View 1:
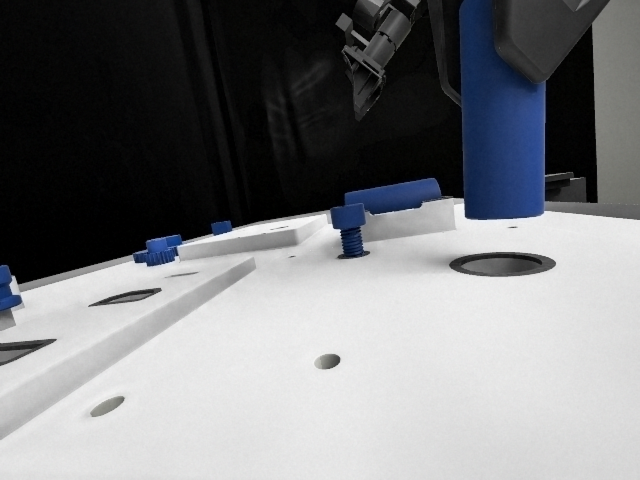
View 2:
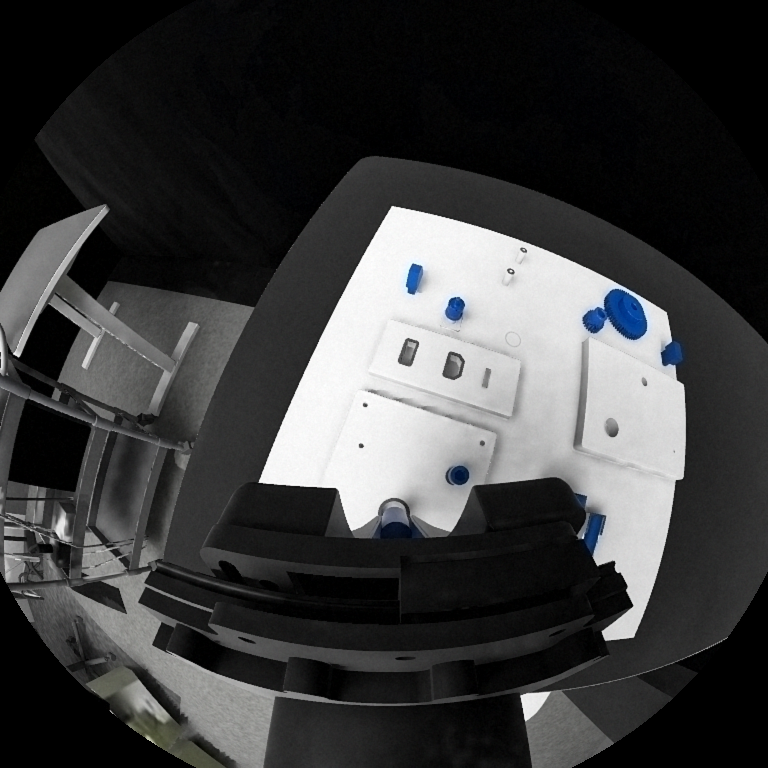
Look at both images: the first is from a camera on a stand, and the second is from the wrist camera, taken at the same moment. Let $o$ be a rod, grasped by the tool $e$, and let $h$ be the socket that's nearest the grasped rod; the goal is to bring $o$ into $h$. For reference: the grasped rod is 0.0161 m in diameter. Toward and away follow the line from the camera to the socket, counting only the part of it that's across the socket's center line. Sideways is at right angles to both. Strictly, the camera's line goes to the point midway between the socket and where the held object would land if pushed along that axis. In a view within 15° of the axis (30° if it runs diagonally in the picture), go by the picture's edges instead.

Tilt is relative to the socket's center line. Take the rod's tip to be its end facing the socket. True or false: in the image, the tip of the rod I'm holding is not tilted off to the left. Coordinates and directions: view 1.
False

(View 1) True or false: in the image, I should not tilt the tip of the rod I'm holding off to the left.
True

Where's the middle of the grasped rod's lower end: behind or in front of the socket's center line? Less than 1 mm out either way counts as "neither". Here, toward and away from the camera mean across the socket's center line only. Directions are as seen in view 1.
Behind

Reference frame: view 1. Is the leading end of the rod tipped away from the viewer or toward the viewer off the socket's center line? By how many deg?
Toward, 3°

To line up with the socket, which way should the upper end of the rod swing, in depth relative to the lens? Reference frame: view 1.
Toward the lens

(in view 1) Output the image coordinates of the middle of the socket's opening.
(497, 262)

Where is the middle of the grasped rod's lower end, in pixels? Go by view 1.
(501, 216)

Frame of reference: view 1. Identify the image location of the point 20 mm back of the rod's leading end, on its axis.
(501, 132)

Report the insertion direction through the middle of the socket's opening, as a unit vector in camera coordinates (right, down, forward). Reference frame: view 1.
[0.17, 0.98, 0.13]

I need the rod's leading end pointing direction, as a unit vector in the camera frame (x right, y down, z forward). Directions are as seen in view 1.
[0.09, 0.99, 0.12]

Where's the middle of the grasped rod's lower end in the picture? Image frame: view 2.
(394, 518)

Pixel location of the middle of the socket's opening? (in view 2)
(394, 513)

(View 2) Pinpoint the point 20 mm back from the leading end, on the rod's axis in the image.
(395, 524)

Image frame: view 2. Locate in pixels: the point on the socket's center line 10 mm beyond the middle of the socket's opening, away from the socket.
(394, 514)

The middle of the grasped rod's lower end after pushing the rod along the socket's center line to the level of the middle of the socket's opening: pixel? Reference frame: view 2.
(394, 516)

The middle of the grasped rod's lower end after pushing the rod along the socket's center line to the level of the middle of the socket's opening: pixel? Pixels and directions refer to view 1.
(505, 260)

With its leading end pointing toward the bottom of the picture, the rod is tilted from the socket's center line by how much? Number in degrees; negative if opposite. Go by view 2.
-5

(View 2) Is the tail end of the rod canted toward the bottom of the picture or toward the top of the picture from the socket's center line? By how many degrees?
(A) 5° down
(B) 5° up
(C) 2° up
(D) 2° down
A
